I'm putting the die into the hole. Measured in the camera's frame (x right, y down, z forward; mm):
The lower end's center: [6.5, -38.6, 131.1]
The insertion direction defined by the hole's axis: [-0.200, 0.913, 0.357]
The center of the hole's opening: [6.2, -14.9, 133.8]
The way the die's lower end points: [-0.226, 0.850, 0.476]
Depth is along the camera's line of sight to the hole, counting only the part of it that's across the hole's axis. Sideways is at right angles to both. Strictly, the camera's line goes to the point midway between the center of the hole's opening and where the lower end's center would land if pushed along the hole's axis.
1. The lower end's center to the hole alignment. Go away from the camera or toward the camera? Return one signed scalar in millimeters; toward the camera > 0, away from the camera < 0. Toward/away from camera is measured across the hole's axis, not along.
6

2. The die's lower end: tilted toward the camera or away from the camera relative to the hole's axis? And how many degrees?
away, 8 degrees

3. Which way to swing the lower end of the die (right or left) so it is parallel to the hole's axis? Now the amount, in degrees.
right, 2 degrees

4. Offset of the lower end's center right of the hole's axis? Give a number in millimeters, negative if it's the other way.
-5
